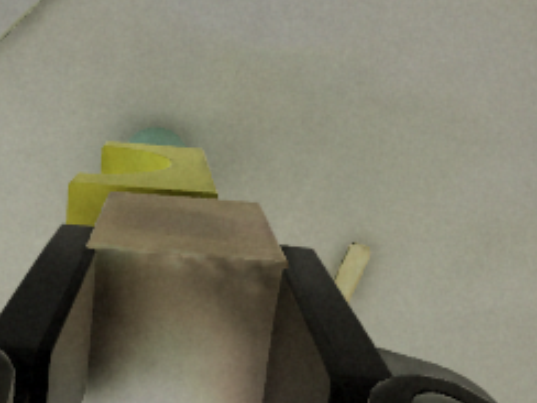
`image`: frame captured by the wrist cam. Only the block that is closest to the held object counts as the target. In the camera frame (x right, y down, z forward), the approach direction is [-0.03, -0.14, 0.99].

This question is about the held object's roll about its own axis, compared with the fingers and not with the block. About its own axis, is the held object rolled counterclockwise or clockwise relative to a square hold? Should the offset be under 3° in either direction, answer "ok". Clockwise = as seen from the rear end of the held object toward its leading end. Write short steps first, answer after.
Across its leading end, its midline runs from [104, 261] to [252, 272]
Square in the fingers, that would run from [104, 260] to [252, 273]
So it's rolled about 1° counterclockwise
Answer: ok
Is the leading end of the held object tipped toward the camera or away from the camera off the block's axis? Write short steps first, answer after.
If it were straight, the held object would be seen about 20° from end-on
It's seen about 23° from end-on
Its rear end leans 23 - 20 = 3° away from the camera, so its leading end points toward the camera
Answer: Toward
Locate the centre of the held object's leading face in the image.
[178, 266]
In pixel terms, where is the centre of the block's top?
[138, 259]
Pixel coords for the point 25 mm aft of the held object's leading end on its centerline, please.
[179, 335]
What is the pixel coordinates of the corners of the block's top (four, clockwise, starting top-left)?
[67, 180], [219, 192], [206, 334], [59, 324]
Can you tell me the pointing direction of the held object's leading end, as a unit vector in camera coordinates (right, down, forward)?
[-0.03, -0.20, 0.98]
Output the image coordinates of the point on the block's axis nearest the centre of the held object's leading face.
[137, 266]
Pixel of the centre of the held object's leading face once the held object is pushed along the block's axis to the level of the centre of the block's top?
[178, 259]
